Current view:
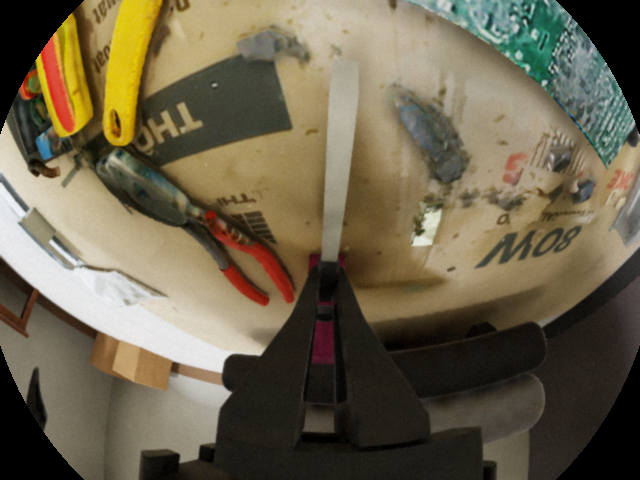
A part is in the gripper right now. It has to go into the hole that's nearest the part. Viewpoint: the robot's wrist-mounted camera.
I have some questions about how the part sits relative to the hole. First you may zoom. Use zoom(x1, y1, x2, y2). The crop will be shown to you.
zoom(270, 260, 370, 360)
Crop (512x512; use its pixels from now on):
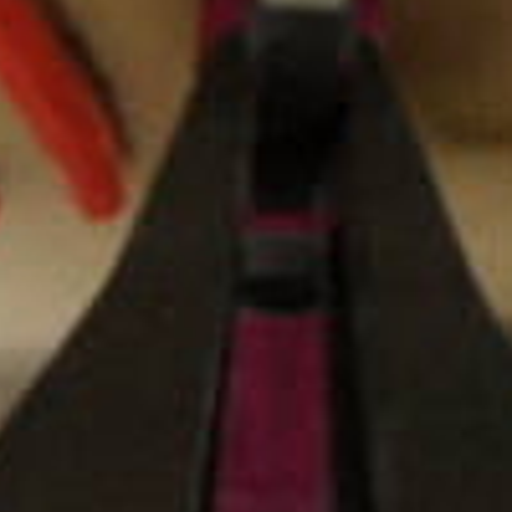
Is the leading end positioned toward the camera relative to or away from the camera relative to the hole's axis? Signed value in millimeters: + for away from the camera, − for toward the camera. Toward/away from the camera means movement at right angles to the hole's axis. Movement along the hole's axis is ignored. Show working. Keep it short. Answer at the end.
Leading end at (283, 193), hole at (275, 273)
Gap along the axis ≈ 19.0 mm
Pushed straight in, it lands at (279, 257)
Its miss has a component of 16.1 px away from the camera
Scale that way ≈ 7.53 px/mm
Offset = 16.1 / 7.53 = 2.1 mm
Answer: +2.1
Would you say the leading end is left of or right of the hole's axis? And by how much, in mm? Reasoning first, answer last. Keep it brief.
Leading end at (283, 193), hole at (275, 273)
Gap along the axis ≈ 19.0 mm
Pushed straight in, it lands at (279, 257)
Its miss has a component of 2.1 px right
Scale that way ≈ 8.2 px/mm
Offset = 2.1 / 8.2 = 0.3 mm
Answer: 0.3 mm right
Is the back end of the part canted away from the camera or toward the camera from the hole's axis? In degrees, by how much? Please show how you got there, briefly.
If it were straight, the part would be seen about 25° from end-on
It's seen about 25° from end-on
Its back end leans 25 - 25 = 0°
Answer: 0°
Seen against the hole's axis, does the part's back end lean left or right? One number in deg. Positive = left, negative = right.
-1
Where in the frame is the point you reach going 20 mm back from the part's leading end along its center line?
(292, 105)
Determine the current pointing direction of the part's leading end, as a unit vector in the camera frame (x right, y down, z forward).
[-0.02, 0.63, 0.78]
